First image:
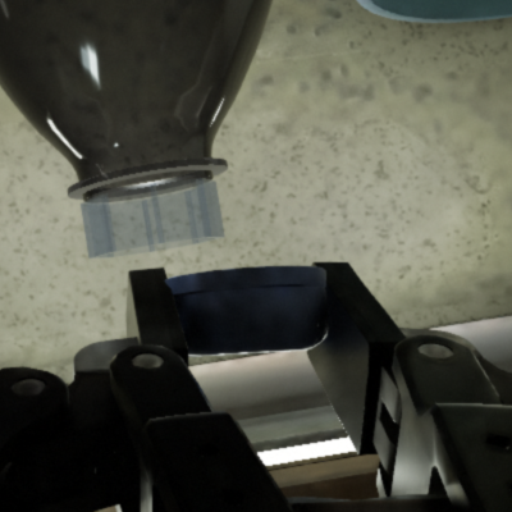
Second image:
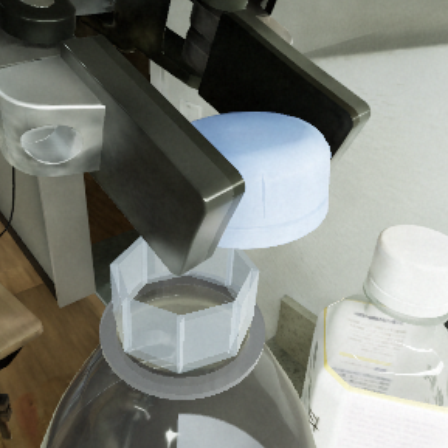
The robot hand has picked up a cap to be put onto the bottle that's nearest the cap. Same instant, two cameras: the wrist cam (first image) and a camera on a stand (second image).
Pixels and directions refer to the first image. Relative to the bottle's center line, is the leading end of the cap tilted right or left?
right
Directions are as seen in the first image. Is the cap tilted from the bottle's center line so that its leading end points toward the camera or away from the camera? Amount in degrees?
5.0° away
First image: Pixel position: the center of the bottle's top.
[157, 248]
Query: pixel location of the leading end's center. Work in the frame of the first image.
[240, 276]
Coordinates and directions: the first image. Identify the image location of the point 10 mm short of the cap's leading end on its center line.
[244, 326]
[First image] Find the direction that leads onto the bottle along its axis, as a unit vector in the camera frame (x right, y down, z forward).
[-0.15, -0.99, 0.03]
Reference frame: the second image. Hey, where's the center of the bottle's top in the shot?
[185, 267]
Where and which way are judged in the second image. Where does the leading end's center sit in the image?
[244, 202]
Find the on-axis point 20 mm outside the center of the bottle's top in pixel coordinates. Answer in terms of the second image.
[188, 166]
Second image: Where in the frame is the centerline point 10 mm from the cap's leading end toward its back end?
[243, 156]
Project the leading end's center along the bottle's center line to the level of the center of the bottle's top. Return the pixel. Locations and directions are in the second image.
[241, 236]
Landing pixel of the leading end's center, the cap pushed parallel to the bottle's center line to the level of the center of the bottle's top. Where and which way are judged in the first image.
[234, 236]
